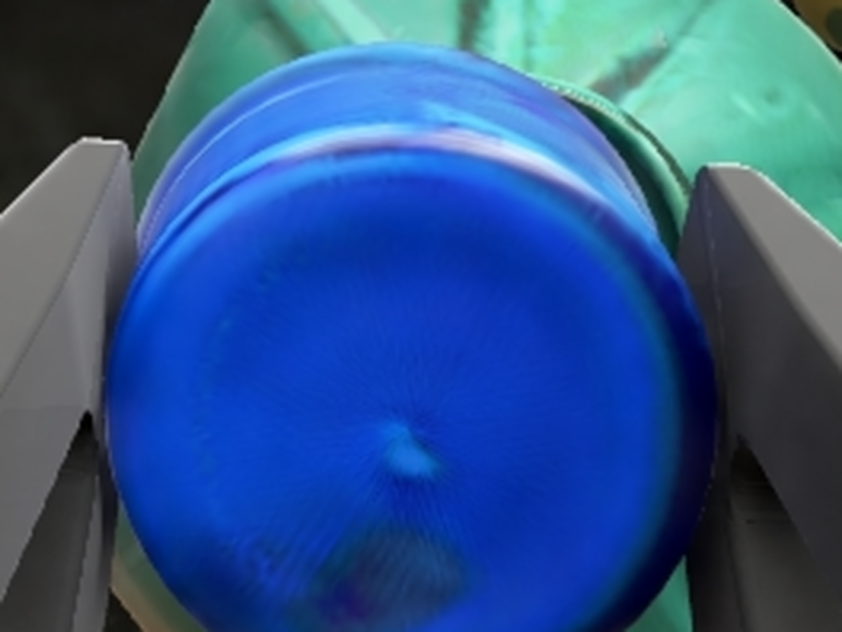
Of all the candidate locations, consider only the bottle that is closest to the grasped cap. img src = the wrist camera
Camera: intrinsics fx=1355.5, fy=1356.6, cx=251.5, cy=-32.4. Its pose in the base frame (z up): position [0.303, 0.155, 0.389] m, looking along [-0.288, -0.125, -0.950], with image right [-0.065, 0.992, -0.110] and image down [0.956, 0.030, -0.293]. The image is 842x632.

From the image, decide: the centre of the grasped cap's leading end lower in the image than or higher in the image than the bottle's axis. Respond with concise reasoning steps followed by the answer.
Lower end at (393, 298), bottle at (515, 262)
Gap along the axis ≈ 9.1 mm
Pushed straight on, it lands at (394, 306)
Its miss has a component of 43.1 px down in the image
Scale that way ≈ 14.14 px/mm
Offset = 43.1 / 14.14 = 3.0 mm
So: lower
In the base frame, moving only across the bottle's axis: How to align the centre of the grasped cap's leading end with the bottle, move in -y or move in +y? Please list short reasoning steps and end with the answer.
Move right ≈ 8.8 mm, along [-0.07, 1.00, 0.00]
Move down in the image ≈ -3.1 mm, along [1.00, 0.07, 0.00]
y: 8.8 × 1.0 + -3.1 × 0.07 = 8.6 mm
So: +y
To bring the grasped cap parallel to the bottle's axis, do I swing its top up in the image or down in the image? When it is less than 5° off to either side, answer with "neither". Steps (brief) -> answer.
Lower end at (393, 298)
20 mm back along its center line: (408, 431)
If it were straight, that would be at (388, 275)
The difference has a component of 155.7 px down in the image
At about 20.04 px/mm, that's 155.7 / 20.04 = 7.8 mm
Its top leans asin(7.8 / 20) = 23° that way, so its lower end points up in the image
So: up
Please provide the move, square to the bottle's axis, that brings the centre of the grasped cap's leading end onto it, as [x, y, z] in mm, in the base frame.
[-3.6, 8.6, 0.0]
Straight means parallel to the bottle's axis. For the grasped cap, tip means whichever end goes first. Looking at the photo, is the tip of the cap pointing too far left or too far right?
It's pointing too far left.
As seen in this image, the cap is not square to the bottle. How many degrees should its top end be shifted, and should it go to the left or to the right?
2 degrees, to the left
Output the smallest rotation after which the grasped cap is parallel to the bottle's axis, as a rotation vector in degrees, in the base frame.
[4, -23, 0]
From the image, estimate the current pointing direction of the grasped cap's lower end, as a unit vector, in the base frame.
[-0.39, -0.06, -0.92]
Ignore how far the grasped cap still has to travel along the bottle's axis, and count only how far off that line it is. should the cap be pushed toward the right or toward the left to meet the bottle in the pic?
toward the right
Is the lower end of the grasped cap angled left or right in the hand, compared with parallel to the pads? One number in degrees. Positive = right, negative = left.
0
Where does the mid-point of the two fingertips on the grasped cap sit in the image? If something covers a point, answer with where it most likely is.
(403, 226)
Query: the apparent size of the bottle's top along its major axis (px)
392 px
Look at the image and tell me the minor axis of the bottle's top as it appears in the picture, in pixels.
370 px
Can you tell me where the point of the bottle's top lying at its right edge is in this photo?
(709, 260)
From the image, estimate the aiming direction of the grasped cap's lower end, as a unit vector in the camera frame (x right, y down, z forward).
[0.06, -0.10, 0.99]
